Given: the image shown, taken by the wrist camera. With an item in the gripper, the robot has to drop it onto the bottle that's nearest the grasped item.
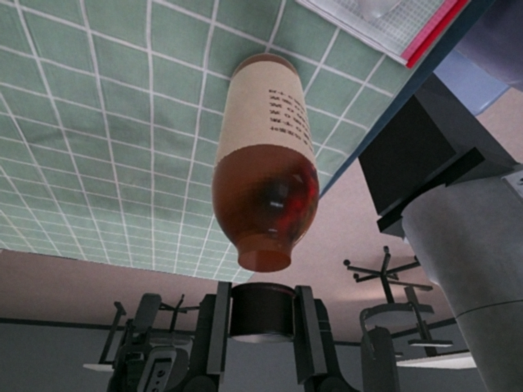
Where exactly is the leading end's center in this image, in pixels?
(262, 292)

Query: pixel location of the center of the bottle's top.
(264, 262)

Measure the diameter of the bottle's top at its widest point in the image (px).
54

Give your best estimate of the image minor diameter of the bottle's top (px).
23

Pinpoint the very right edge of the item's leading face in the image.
(295, 293)

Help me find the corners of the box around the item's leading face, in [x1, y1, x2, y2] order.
[230, 281, 295, 301]

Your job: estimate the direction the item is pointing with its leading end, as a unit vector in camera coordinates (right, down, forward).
[0.02, -0.80, 0.60]

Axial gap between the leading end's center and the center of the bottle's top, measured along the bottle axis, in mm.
9.7 mm

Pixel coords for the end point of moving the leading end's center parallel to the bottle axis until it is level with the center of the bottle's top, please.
(263, 273)

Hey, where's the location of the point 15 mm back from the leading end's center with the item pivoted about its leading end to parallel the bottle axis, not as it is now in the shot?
(262, 324)

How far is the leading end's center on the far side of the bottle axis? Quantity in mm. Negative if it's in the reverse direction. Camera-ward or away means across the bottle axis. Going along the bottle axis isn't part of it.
15.0

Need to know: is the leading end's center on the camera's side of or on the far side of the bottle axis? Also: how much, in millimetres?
15.0 mm to the far side

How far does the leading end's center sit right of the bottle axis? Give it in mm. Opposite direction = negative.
-0.6

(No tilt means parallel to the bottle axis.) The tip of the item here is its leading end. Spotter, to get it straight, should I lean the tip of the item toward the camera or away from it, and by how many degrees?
Away from the camera, 2°

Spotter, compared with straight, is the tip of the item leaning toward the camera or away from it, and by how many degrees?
Toward the camera, 2°

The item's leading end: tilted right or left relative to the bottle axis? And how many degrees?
1 degree right
